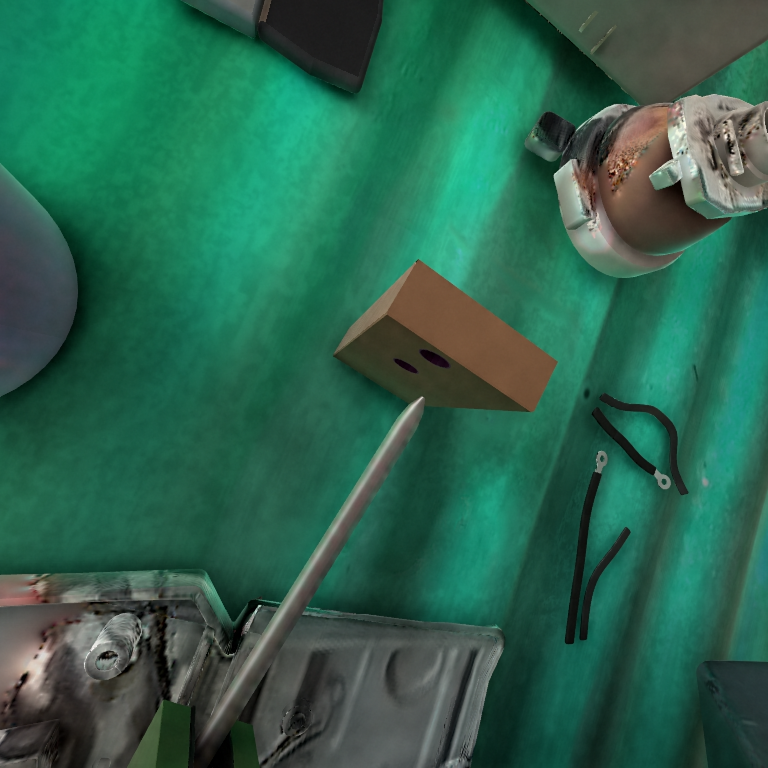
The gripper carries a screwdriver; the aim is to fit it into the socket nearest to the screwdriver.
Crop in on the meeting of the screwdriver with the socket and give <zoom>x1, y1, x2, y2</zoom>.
<zoom>320, 350, 510, 540</zoom>
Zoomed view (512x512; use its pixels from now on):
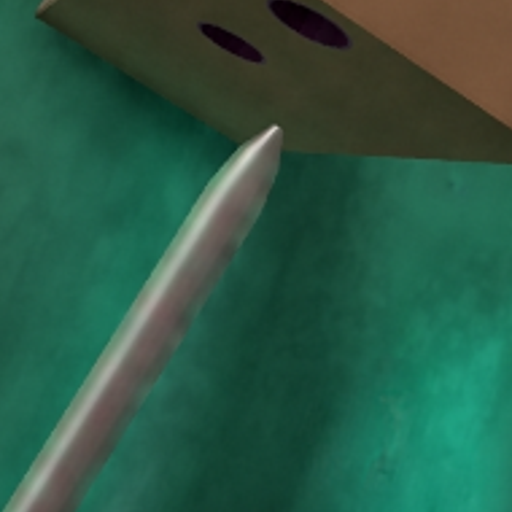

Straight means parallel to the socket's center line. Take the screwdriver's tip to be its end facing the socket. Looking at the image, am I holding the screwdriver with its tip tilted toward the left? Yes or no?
No

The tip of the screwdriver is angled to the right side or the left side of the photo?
It is angled to the right side.

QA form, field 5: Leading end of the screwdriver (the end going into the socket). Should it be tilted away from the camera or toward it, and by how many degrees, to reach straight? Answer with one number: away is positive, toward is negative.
5°

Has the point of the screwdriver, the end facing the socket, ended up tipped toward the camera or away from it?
Toward the camera

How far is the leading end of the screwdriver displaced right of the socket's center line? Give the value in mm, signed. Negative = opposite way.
2

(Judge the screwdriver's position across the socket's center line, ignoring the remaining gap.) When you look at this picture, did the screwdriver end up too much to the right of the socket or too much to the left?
right

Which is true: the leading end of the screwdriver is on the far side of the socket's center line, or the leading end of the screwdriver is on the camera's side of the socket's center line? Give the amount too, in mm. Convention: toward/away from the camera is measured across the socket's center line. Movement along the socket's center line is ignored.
1 mm to the far side

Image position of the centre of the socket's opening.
(308, 23)

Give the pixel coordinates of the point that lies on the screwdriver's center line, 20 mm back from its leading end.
(167, 305)

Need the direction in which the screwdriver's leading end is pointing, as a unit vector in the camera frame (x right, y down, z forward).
[0.54, -0.84, 0.08]

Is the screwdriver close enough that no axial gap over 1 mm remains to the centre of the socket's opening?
no

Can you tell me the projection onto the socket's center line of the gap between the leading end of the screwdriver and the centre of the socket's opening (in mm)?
10

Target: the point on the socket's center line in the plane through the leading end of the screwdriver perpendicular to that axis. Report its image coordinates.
(258, 115)

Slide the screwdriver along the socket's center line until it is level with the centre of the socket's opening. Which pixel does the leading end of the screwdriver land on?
(328, 36)

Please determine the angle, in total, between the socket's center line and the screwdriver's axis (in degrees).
6
